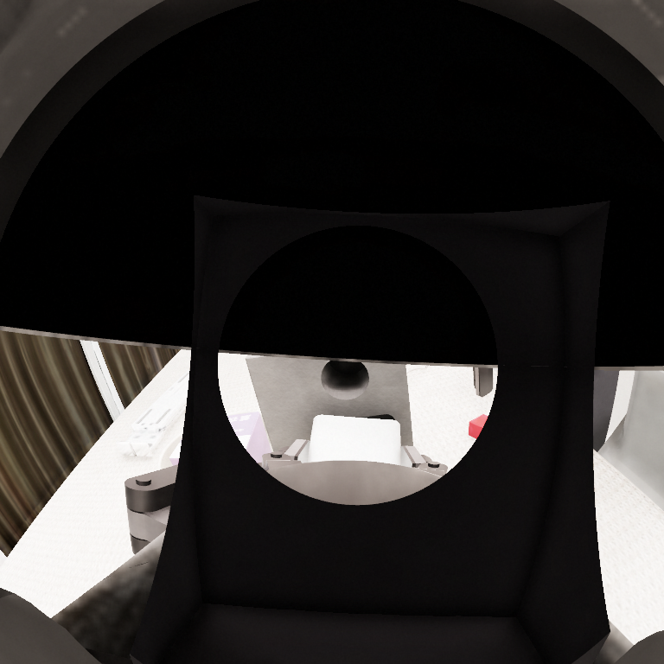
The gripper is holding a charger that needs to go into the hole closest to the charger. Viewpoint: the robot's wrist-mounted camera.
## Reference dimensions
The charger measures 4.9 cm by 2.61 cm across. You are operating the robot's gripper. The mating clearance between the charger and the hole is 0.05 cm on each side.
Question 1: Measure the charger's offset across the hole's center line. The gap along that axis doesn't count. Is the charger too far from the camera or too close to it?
Too close to the camera, by 10 mm.
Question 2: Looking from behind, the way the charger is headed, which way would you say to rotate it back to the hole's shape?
Counterclockwise.
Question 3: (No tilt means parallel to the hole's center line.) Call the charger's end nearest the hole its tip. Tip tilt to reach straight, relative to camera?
24° away from the camera.
